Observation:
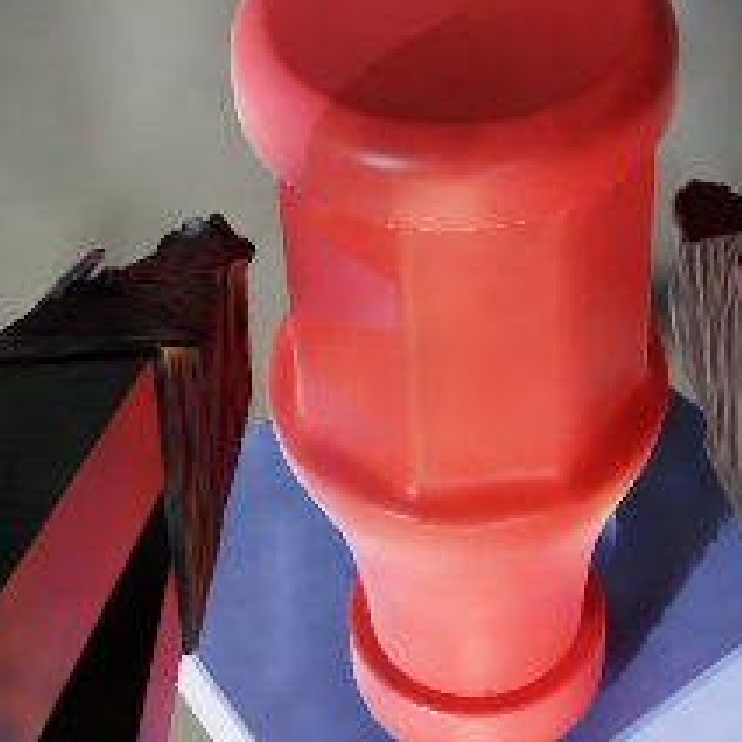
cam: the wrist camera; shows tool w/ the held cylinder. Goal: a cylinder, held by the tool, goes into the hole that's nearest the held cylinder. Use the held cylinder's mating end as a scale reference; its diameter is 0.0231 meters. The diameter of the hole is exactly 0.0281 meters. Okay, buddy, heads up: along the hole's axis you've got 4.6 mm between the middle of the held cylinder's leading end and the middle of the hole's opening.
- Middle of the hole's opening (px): (483, 552)
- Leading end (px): (478, 658)
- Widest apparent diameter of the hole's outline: 275 px
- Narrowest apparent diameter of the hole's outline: 186 px
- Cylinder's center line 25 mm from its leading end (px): (471, 480)
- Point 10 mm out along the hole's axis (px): (456, 479)
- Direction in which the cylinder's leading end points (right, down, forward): [0.03, 0.81, 0.59]
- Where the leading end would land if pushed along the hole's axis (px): (492, 693)
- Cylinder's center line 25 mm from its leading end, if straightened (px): (398, 454)
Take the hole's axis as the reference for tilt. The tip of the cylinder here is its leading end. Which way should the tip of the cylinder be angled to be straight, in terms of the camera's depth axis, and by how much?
Toward the camera, 13°
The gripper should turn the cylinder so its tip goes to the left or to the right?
So the tip goes to the right.
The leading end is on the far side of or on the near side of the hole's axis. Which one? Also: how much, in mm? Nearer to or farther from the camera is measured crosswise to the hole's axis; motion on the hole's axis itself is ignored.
18.3 mm to the near side
